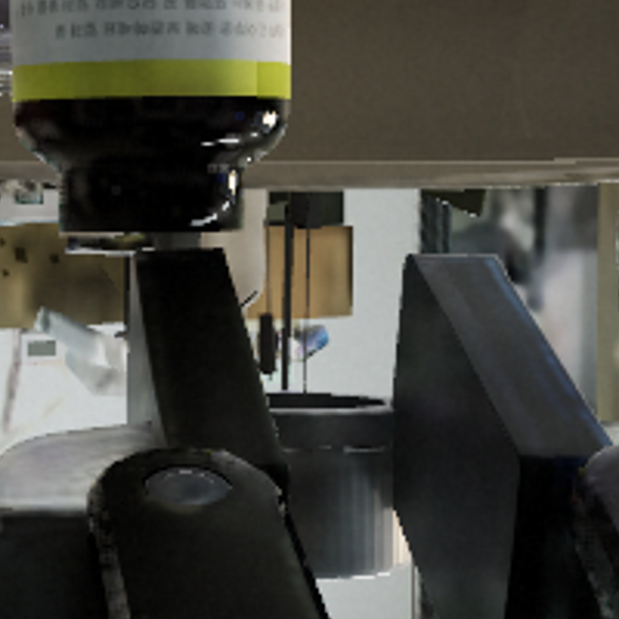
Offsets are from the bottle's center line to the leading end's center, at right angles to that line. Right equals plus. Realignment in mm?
-11.7 mm

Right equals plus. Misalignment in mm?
11.7 mm

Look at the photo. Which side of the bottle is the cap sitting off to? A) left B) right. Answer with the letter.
B
